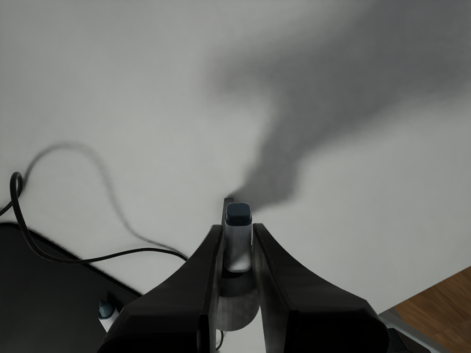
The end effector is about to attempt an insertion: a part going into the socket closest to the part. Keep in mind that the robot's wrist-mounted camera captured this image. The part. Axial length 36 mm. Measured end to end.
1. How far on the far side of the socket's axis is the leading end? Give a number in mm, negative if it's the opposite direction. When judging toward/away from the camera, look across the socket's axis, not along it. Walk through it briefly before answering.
Leading end at (238, 260), socket at (229, 263)
Gap along the axis ≈ 2.3 mm
Pushed straight in, it lands at (238, 263)
Its miss has a component of 0.1 px farther from the camera
Scale that way ≈ 1.48 px/mm
Offset = 0.1 / 1.48 = 0.1 mm
=> 0.1

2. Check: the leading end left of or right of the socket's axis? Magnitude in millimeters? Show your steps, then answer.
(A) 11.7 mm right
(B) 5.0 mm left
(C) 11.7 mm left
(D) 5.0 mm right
Leading end at (238, 260), socket at (229, 263)
Gap along the axis ≈ 2.3 mm
Pushed straight in, it lands at (238, 263)
Its miss has a component of 8.7 px right
Scale that way ≈ 1.75 px/mm
Offset = 8.7 / 1.75 = 5.0 mm
=> D

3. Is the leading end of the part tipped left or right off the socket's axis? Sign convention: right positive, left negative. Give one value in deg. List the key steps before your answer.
Leading end at (238, 260)
30 mm back along its center line: (238, 218)
If it were straight, that would be at (239, 219)
The difference has a component of 1.1 px left
At about 2.0 px/mm, that's 1.1 / 2.0 = 0.6 mm
Its back end leans asin(0.6 / 30) = 1° that way, so its leading end points right
=> 1
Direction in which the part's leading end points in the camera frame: [0.00, 0.89, 0.45]
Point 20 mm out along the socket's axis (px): (229, 237)
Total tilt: 2°
